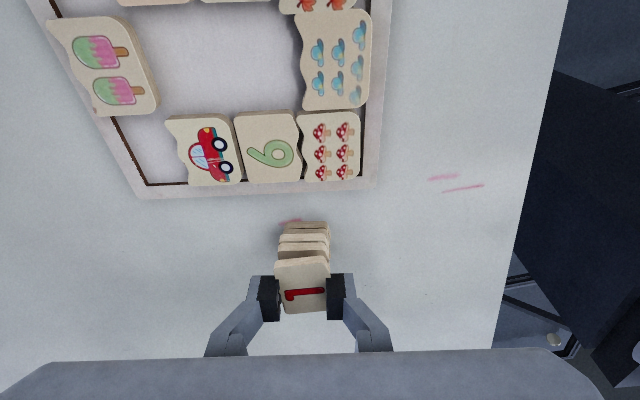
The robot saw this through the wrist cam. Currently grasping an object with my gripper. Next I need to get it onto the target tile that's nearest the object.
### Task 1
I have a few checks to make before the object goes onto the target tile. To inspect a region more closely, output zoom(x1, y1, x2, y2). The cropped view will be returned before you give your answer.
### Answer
zoom(240, 210, 360, 330)
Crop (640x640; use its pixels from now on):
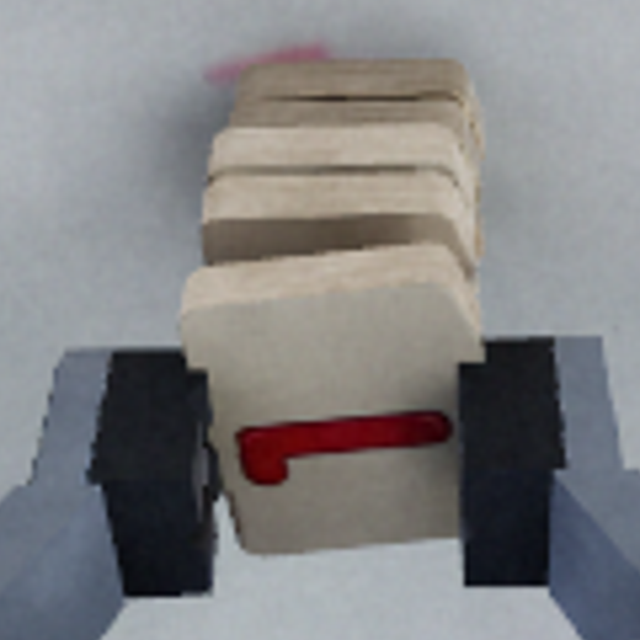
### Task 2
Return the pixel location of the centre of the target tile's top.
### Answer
(344, 327)
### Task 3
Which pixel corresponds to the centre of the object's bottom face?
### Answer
(351, 384)
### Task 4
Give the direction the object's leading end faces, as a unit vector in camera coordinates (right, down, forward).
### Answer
[-0.02, -0.50, 0.86]
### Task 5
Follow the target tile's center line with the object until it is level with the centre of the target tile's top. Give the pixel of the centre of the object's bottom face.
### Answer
(354, 306)
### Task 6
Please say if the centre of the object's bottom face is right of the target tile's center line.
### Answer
Yes
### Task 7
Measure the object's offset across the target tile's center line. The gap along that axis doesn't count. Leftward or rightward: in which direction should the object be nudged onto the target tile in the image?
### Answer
Leftward
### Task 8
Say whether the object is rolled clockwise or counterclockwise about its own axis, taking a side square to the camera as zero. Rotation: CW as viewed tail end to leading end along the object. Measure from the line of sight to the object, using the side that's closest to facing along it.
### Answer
Counterclockwise
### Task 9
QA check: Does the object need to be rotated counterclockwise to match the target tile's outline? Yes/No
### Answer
No
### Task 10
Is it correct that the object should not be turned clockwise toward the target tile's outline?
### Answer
No
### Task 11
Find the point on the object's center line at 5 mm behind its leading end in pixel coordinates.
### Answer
(350, 422)
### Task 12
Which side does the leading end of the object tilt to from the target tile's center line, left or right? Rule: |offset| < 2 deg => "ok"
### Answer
ok
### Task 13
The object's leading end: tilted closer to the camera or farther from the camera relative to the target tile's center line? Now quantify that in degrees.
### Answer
Farther, 8 deg
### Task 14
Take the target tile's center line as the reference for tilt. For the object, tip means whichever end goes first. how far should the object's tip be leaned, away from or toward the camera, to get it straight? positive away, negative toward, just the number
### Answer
-8°
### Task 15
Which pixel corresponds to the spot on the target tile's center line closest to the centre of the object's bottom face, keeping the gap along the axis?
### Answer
(341, 405)
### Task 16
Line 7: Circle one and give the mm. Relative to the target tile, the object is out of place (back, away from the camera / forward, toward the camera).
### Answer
Forward, toward the camera, 3.6 mm
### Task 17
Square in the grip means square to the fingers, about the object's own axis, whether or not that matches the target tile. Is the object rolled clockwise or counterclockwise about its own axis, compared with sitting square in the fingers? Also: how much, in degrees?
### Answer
Counterclockwise, 6 deg
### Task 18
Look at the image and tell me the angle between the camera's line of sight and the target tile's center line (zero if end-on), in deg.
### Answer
52 deg
